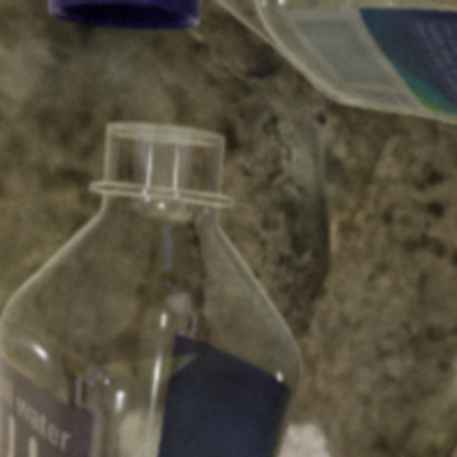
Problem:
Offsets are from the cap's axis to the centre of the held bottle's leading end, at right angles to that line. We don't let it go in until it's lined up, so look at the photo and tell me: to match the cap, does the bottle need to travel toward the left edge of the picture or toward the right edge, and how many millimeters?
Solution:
Toward the left edge, 10 mm
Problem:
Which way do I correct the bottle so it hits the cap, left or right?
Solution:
left
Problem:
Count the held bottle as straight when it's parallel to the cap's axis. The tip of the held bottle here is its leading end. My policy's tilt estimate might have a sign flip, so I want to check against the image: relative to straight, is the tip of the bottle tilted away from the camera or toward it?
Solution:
The tip is tilted away from the camera.
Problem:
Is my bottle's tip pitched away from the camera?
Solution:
Yes.
